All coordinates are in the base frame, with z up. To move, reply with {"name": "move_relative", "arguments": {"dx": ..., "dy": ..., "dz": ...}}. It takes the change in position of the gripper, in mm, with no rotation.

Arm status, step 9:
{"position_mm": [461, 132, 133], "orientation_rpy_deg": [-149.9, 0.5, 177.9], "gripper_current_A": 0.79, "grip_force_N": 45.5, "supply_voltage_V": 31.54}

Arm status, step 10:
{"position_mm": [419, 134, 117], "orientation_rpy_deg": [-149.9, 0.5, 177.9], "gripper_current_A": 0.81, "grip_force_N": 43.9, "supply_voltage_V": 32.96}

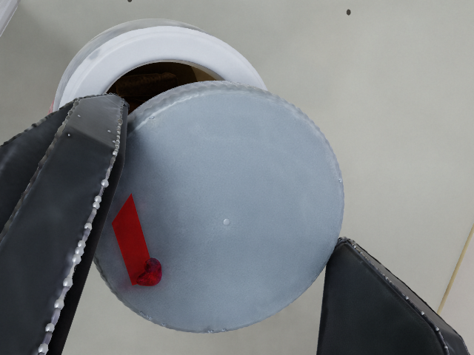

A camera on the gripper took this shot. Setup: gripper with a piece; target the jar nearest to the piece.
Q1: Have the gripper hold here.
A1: {"name": "move_relative", "arguments": {"dx": 0, "dy": 0, "dz": 0}}
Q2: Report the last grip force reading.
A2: 43.9 N
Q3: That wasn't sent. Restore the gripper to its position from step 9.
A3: {"name": "move_relative", "arguments": {"dx": 42, "dy": -2, "dz": 16}}
